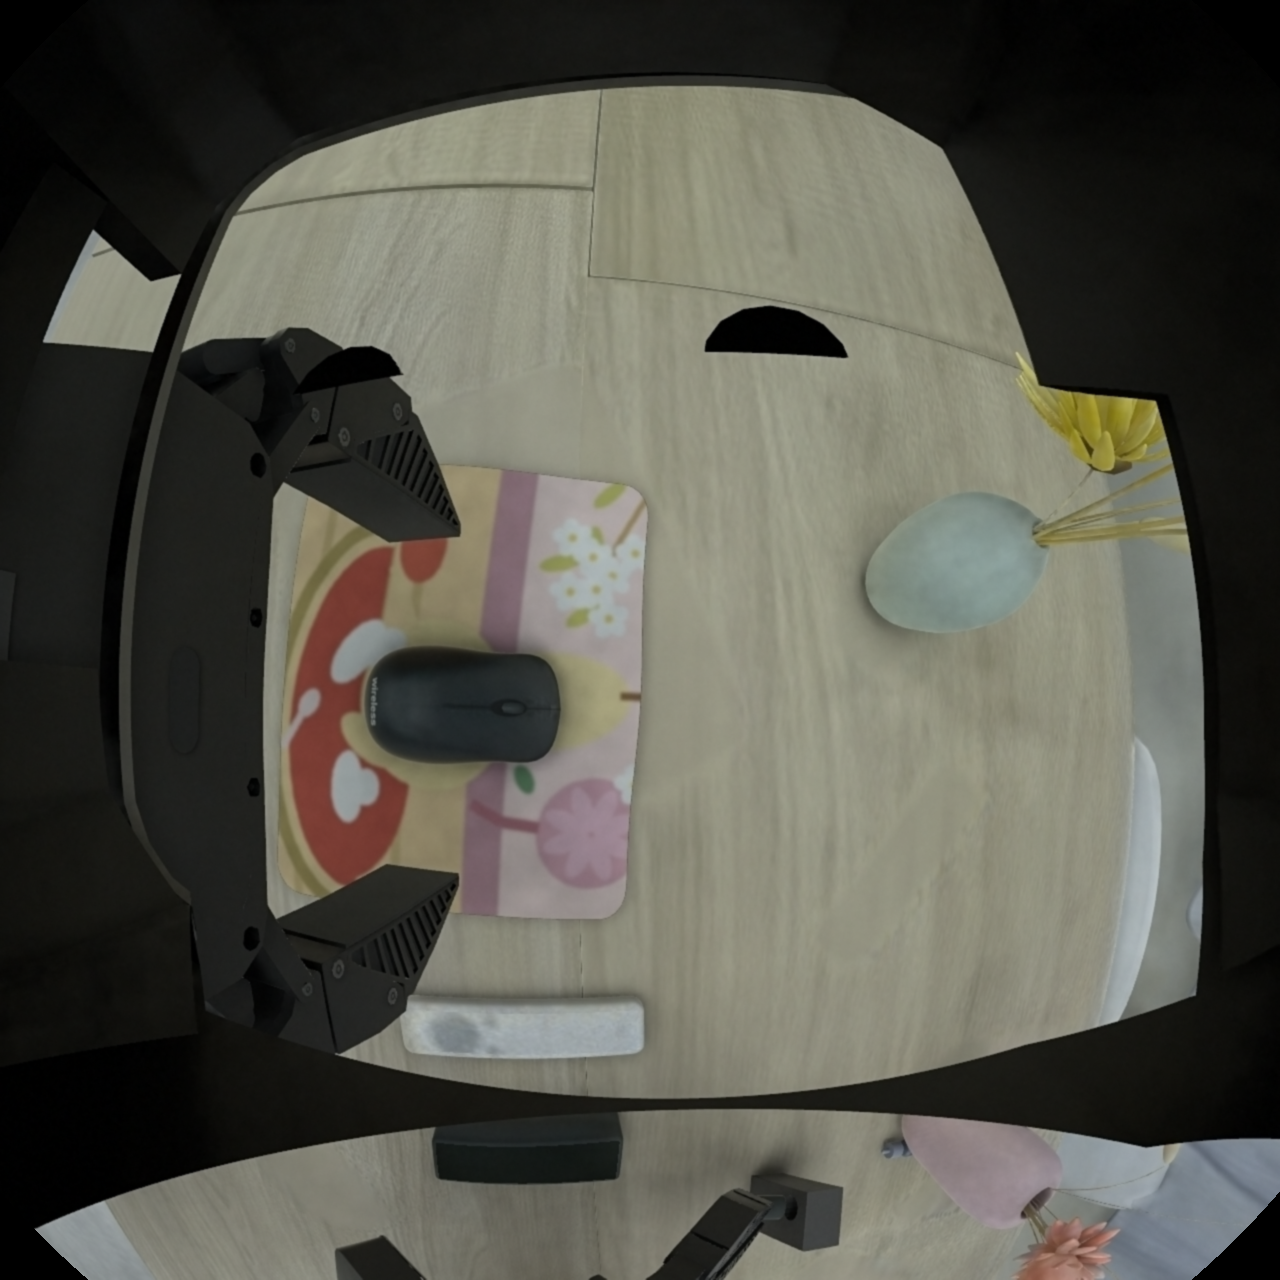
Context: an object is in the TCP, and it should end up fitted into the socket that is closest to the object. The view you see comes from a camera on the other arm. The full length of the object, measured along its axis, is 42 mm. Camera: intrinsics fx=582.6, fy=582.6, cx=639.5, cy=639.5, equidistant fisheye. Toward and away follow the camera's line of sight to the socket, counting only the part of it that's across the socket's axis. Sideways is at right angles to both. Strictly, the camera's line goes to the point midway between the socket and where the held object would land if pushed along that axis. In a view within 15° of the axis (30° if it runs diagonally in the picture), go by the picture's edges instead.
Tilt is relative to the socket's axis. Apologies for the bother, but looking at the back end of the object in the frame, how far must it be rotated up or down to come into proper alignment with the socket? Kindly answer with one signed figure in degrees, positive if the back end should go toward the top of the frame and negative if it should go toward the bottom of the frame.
-9°

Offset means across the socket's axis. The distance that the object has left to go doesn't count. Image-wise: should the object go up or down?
Down

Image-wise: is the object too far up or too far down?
Too far up

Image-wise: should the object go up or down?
Down

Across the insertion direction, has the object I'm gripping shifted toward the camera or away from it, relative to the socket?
It has shifted toward the camera.

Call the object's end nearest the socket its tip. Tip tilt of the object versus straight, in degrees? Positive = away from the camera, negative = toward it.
-9°

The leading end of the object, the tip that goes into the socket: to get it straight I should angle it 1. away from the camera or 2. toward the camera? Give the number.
1

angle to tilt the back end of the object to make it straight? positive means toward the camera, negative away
+9°
